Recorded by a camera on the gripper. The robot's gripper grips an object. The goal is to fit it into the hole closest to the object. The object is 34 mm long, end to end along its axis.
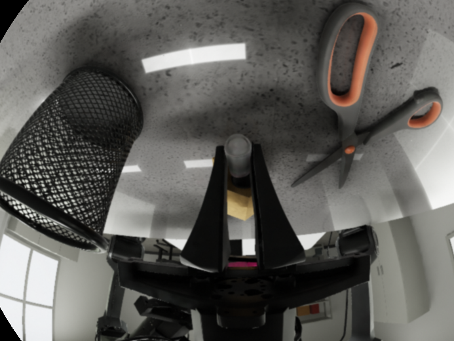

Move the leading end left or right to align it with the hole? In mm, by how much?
right, 4.3 mm
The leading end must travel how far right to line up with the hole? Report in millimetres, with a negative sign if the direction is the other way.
4.3
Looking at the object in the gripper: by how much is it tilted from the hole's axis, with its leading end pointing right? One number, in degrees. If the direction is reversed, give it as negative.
3
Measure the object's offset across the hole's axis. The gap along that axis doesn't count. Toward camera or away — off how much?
2.1 mm away from the camera.
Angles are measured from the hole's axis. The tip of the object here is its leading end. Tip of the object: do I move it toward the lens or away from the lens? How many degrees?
Toward the lens, 15°
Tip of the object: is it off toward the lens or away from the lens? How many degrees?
Away from the lens, 15°
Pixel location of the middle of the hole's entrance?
x=244, y=177
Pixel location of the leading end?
x=239, y=168
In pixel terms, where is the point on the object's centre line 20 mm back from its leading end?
x=238, y=155
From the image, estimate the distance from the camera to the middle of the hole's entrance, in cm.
14.3 cm
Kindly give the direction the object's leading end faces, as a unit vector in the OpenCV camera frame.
[0.02, 0.36, 0.93]
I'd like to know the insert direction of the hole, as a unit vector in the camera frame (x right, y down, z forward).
[-0.06, 0.58, 0.81]
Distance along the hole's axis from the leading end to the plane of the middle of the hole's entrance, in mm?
7.9 mm
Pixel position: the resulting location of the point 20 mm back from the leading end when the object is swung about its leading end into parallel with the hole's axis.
x=241, y=149
